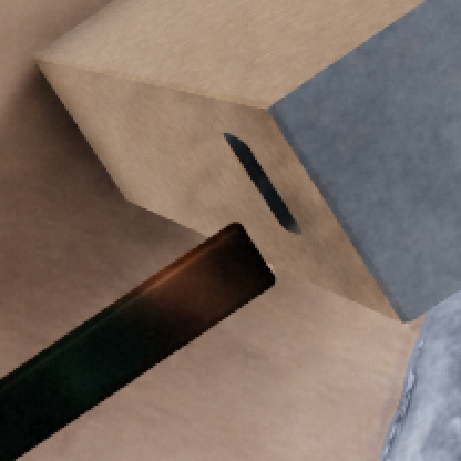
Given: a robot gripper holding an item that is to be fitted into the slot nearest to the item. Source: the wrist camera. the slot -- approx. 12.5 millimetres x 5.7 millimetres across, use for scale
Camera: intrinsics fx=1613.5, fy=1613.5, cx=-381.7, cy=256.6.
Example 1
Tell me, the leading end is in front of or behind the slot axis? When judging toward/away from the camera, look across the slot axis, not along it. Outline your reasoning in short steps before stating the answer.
Leading end at (259, 250), slot at (262, 183)
Gap along the axis ≈ 3.6 mm
Pushed straight in, it lands at (290, 229)
Its miss has a component of 6.8 px away from the viewer
Scale that way ≈ 2.51 px/mm
Offset = 6.8 / 2.51 = 2.7 mm
So: behind
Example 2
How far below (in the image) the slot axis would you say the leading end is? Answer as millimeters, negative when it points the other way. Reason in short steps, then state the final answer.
Leading end at (259, 250), slot at (262, 183)
Gap along the axis ≈ 3.6 mm
Pushed straight in, it lands at (290, 229)
Its miss has a component of 53.4 px toward the bottom of the picture
Scale that way ≈ 10.15 px/mm
Offset = 53.4 / 10.15 = 5.3 mm
So: 5.3
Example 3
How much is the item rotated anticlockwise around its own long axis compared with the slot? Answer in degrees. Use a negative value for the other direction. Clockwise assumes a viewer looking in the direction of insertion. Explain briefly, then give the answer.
Across its leading end, its midline runs from (239, 219) to (279, 280)
Matched to the slot, that would run from (238, 219) to (280, 281)
So it's rolled about 1° clockwise
So: -1
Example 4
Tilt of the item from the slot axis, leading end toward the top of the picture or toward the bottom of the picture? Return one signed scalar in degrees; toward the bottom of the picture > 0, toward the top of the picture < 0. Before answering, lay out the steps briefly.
Leading end at (259, 250)
20 mm back along its center line: (94, 364)
If it were straight, that would be at (93, 361)
The difference has a component of 2.8 px toward the bottom of the picture
At about 9.97 px/mm, that's 2.8 / 9.97 = 0.3 mm
Its rear end leans asin(0.3 / 20) = 1° that way, so its leading end points toward the top of the picture
So: -1
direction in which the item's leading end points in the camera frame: [0.80, -0.58, -0.11]
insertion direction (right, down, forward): [0.82, -0.57, -0.09]
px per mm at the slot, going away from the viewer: 2.5
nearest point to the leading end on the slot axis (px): (232, 204)
